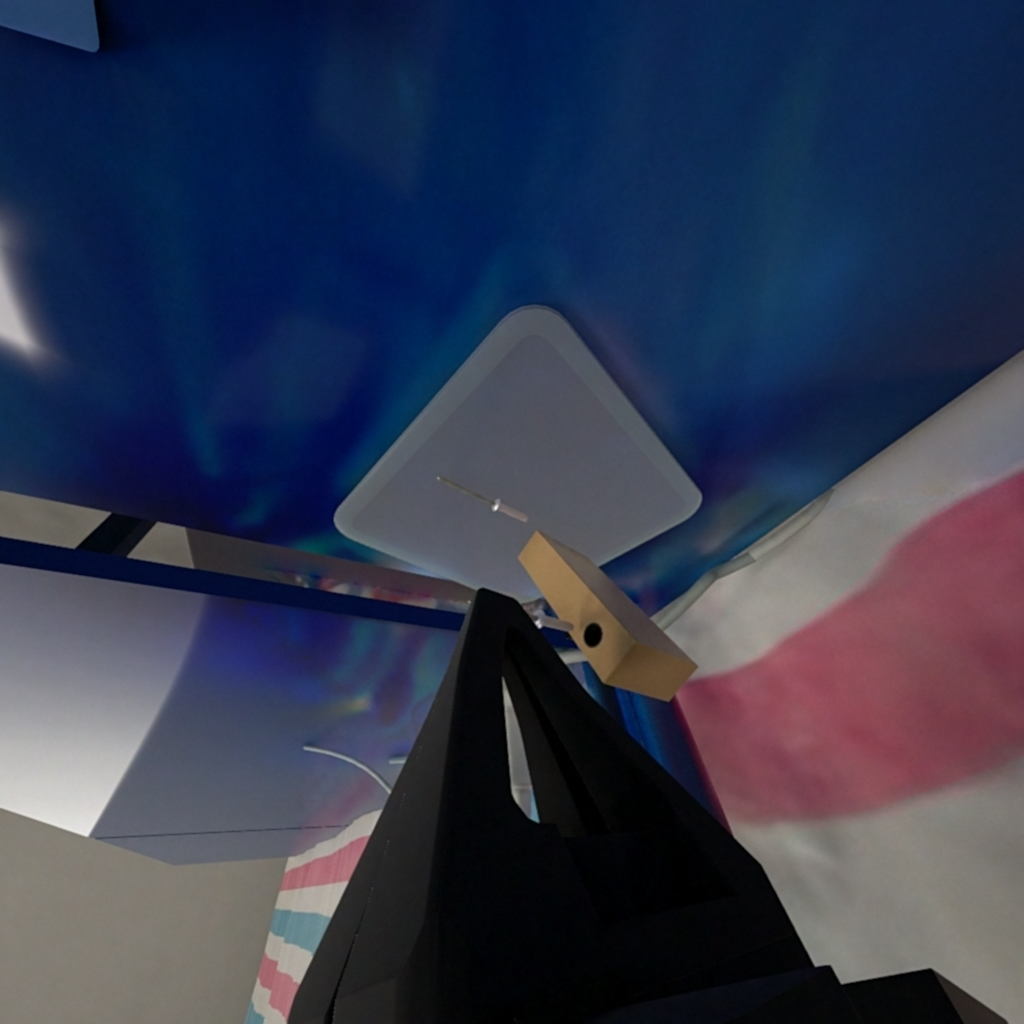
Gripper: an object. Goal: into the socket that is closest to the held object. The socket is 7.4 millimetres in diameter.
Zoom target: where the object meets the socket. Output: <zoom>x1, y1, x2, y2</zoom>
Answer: <zoom>530, 580, 640, 690</zoom>
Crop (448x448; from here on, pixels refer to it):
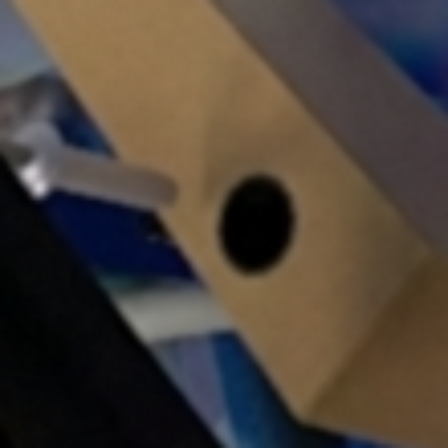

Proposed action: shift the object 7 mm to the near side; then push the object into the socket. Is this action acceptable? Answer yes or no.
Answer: No. Swing the object's tail end 4 deg toward the top of the picture and 4 deg to the far side, pivoting on its leading end. Then make that move, and guide it straight in.

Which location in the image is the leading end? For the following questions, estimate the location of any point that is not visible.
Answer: (171, 193)

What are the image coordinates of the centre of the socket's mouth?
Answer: (255, 224)

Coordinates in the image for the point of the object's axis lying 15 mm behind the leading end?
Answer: (55, 164)

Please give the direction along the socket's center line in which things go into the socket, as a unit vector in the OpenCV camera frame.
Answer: [0.76, 0.42, 0.49]

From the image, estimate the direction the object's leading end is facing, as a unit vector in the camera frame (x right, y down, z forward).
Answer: [0.74, 0.35, 0.57]

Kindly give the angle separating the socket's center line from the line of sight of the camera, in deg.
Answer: 41 deg

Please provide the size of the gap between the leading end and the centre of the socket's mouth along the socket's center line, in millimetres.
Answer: 3 mm

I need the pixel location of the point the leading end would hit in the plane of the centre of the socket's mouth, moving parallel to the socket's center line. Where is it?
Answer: (195, 202)

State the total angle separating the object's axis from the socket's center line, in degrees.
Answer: 6 deg
